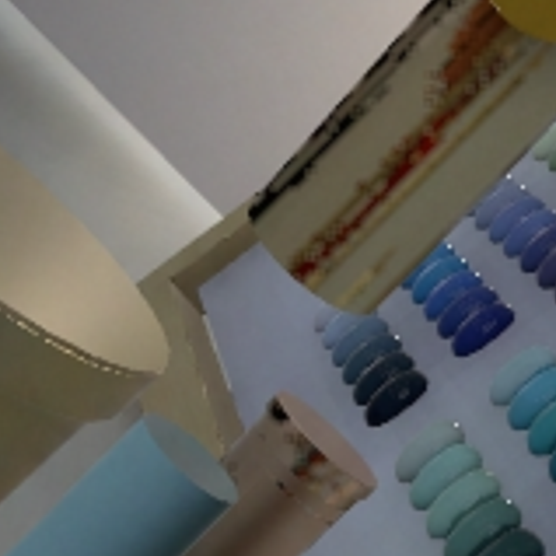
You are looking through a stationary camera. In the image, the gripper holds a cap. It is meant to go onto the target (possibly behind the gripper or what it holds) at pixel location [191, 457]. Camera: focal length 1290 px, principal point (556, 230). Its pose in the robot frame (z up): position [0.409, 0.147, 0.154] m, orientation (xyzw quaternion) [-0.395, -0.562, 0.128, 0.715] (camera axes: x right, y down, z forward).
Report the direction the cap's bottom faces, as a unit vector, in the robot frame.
[-0.22, 0.11, -0.97]
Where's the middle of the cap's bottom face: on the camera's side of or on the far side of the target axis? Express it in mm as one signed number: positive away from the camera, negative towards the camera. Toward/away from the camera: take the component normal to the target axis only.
3.8
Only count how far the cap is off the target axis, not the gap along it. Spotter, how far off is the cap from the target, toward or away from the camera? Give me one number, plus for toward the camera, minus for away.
-3.8 mm
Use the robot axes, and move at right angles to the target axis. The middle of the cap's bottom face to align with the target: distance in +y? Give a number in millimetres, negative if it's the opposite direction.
2.7
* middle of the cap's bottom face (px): (313, 257)
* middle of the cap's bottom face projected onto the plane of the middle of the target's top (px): (160, 409)
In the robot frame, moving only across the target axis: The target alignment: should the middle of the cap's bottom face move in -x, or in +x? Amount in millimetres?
+x, 4.9 mm
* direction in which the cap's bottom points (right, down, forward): [-0.68, 0.70, 0.19]
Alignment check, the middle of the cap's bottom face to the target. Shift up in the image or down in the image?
down
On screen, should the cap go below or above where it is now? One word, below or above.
below
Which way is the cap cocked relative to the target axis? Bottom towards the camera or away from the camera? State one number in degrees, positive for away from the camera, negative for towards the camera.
14.3
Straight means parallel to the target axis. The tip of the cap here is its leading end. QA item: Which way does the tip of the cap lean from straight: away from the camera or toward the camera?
The tip leans 14.3° away from the camera.
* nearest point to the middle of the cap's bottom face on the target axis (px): (350, 299)
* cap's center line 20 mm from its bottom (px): (488, 68)
